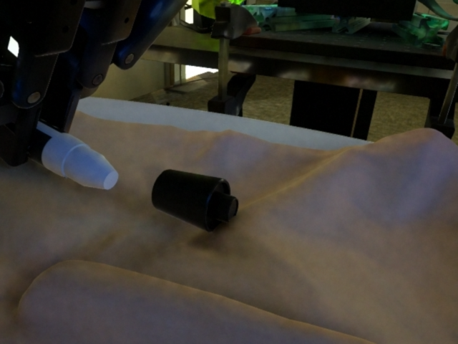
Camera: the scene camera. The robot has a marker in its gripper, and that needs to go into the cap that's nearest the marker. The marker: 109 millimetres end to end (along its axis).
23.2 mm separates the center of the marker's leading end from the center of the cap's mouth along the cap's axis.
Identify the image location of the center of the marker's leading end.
(111, 180)

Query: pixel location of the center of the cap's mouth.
(164, 189)

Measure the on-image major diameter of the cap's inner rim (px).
39 px

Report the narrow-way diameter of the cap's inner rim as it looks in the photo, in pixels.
21 px

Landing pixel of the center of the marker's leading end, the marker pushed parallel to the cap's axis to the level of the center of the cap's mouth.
(159, 195)

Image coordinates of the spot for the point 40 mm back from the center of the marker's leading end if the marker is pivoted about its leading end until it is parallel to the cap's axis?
(40, 158)

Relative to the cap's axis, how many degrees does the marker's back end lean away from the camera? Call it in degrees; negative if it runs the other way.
-5.6

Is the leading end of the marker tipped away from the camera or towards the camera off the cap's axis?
away

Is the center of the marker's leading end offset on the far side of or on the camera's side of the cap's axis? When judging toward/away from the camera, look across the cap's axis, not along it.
camera's side

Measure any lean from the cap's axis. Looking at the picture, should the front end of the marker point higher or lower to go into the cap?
higher

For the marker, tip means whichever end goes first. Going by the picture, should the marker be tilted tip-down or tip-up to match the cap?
tip-up

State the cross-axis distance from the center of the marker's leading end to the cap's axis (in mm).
3 mm
